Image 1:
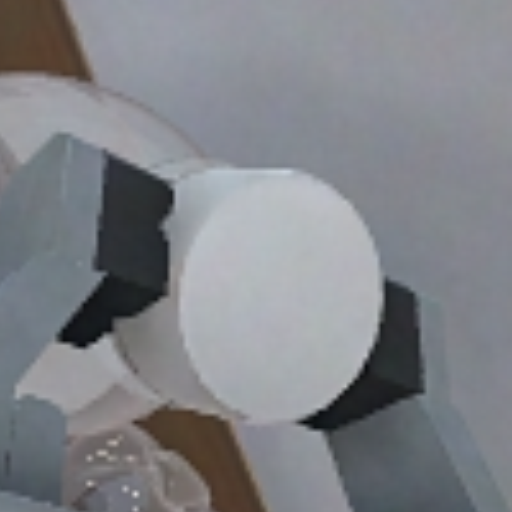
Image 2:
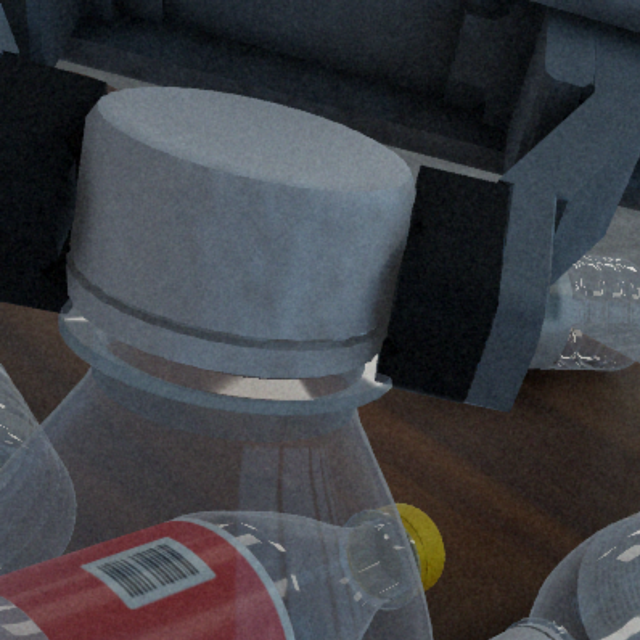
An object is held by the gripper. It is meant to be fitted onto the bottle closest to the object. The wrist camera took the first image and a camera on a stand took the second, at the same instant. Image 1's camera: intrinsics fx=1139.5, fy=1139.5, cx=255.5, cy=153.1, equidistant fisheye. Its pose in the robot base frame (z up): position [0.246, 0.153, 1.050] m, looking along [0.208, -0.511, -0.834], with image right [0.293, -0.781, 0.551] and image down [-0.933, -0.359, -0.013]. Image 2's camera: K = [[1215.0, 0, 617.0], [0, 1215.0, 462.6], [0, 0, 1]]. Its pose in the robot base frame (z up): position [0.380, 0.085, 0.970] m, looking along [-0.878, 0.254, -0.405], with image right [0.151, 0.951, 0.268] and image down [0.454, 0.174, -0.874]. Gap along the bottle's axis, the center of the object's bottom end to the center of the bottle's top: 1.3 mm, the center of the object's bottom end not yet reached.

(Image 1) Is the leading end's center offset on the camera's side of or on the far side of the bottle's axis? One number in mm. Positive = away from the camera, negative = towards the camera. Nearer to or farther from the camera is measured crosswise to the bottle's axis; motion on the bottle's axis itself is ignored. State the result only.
0.7
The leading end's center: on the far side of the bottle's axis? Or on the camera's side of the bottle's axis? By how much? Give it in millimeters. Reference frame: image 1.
Far side, 0.7 mm
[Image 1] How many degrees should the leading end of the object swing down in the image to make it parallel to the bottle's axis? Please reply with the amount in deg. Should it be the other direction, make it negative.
-1
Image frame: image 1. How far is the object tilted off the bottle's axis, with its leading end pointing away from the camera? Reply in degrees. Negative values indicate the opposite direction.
0
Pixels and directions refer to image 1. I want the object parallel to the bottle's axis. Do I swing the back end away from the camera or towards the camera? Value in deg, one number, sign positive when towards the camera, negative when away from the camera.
0
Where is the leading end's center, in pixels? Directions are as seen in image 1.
(207, 288)
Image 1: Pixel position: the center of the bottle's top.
(198, 284)
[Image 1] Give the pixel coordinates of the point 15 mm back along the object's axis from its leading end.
(272, 297)
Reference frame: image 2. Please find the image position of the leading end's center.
(232, 310)
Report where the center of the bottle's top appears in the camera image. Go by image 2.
(238, 324)
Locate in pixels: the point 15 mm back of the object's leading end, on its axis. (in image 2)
(256, 167)
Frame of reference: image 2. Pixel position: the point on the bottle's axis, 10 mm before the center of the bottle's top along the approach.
(252, 231)
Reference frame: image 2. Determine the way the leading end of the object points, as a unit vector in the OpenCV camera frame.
[-0.28, 0.87, 0.42]
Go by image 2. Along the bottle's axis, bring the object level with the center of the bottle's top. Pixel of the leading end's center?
(231, 321)
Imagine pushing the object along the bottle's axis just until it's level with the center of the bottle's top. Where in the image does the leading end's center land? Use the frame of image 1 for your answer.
(202, 288)
